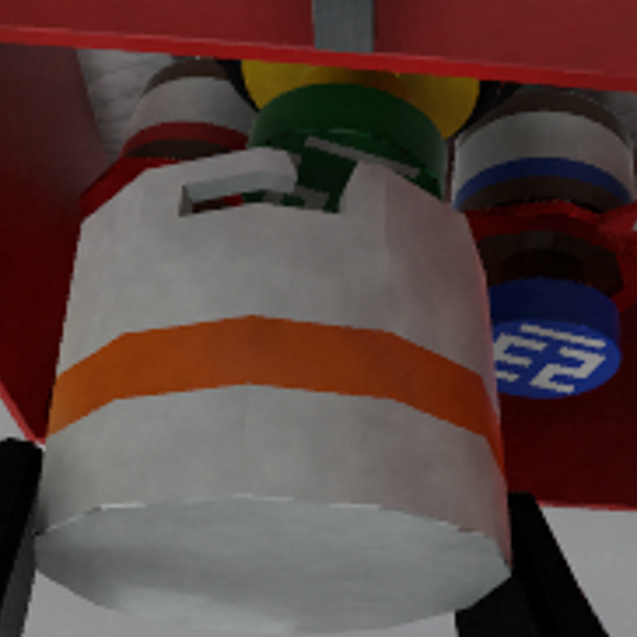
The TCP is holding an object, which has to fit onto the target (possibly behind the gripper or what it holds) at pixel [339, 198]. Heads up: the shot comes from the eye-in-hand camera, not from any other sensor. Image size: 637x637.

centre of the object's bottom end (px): (279, 279)
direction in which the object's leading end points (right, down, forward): [-0.01, -0.75, 0.66]
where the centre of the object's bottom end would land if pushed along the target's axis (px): (293, 209)
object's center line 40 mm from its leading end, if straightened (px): (231, 520)
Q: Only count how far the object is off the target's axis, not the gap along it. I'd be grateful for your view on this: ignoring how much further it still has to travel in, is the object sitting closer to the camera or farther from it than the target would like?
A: farther
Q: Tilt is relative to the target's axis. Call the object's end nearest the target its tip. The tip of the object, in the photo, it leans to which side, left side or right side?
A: left
